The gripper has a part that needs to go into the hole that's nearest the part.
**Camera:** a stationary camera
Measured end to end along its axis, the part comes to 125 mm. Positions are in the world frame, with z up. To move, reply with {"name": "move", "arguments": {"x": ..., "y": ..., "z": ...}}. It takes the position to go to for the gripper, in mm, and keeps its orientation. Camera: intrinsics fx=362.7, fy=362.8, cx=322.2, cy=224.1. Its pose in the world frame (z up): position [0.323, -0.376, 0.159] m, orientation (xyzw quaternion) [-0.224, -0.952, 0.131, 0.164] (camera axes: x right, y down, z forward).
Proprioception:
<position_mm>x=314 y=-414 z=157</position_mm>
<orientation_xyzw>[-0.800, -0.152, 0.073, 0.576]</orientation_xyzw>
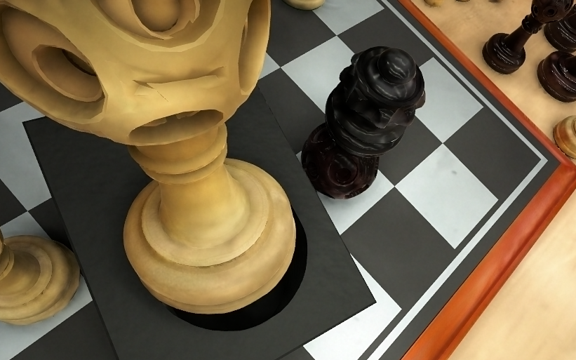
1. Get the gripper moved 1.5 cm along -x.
{"name": "move", "arguments": {"x": 299, "y": -414, "z": 157}}
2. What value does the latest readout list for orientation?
[-0.800, -0.152, 0.073, 0.576]
